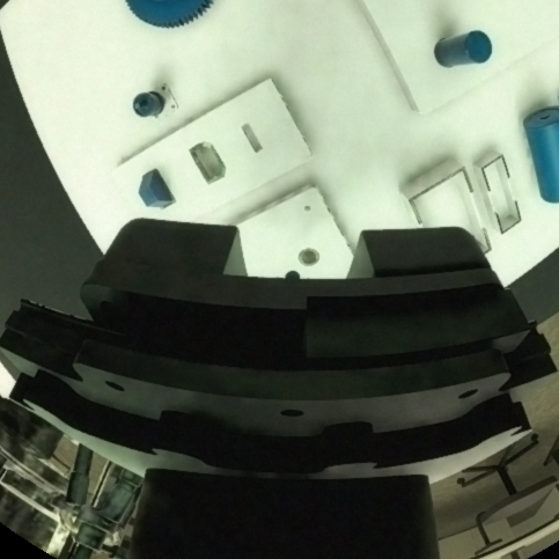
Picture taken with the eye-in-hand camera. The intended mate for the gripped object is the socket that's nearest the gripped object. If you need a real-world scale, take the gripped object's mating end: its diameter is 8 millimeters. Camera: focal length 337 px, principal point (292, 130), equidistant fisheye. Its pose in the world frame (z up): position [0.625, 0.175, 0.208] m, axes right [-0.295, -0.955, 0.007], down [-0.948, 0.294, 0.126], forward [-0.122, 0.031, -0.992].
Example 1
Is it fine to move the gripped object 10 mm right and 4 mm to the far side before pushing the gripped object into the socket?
Not yet. Swing the gripped object's rear end 8° to the far side, pivoting on its leading end. Then make that move, and push it straight in.

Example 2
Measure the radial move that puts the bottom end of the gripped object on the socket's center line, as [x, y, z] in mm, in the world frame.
[-5.9, -9.0, 0.0]

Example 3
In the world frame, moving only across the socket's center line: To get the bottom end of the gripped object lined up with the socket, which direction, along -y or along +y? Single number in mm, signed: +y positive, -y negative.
-9

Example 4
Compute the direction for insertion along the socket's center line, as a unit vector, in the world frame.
[0.00, 0.00, -1.00]

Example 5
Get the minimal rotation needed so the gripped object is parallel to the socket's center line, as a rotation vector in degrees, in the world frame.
[-2, -8, 0]
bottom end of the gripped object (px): (292, 277)
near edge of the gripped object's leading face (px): (292, 270)
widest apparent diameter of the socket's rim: 15 px
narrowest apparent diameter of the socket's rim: 12 px
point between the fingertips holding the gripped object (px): (291, 284)
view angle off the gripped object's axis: 24°
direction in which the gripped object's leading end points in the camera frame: [0.00, 0.02, 1.00]
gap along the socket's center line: 28 mm
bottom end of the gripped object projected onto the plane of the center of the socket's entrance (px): (292, 253)
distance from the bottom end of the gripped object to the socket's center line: 11 mm
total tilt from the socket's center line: 8°
